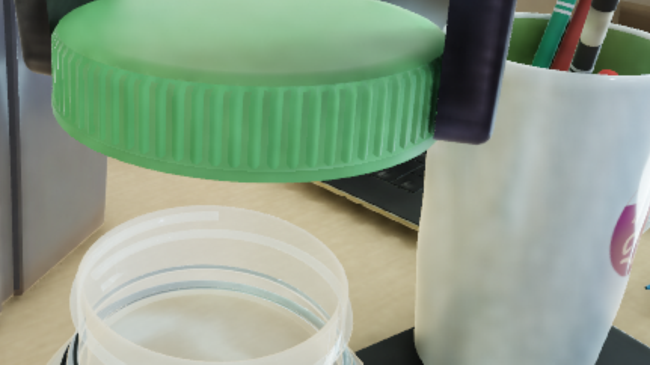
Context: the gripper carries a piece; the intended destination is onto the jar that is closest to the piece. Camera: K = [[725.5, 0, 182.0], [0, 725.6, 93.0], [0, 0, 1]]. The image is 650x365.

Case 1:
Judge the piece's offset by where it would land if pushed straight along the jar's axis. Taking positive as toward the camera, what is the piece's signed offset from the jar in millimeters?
+2 mm

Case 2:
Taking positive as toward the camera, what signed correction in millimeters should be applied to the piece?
-2 mm

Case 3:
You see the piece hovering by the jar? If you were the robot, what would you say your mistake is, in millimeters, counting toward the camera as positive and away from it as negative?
+2 mm

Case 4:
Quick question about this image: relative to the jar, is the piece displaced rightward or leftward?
It's displaced rightward.

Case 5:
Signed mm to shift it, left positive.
4 mm
